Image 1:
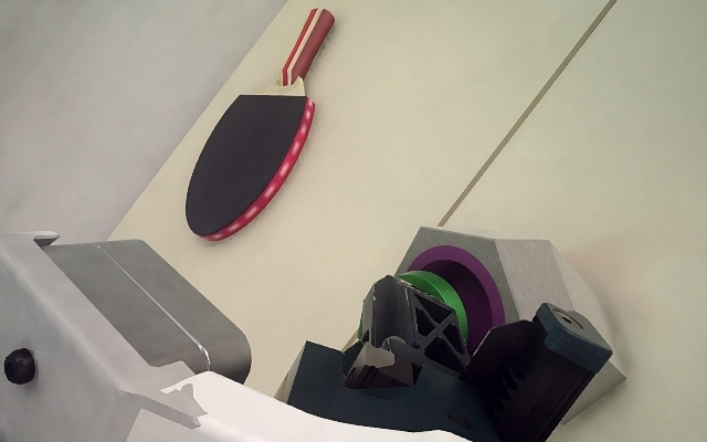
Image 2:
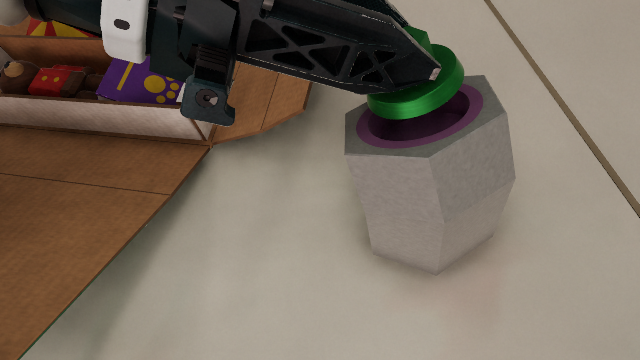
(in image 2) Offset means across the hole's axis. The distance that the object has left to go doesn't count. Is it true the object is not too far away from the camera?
No
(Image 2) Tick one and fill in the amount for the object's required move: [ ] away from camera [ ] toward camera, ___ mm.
Toward camera, 5.5 mm
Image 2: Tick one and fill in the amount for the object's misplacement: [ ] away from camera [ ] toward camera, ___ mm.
Away from camera, 5.5 mm
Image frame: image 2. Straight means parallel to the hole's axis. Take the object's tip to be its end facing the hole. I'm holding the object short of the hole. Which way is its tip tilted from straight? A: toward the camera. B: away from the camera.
B
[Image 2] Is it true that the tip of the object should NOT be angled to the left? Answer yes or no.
no
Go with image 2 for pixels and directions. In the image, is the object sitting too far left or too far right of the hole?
Right
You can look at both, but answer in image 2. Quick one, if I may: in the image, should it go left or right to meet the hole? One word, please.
left
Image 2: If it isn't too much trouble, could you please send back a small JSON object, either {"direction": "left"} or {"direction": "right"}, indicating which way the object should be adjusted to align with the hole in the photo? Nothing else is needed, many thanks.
{"direction": "left"}
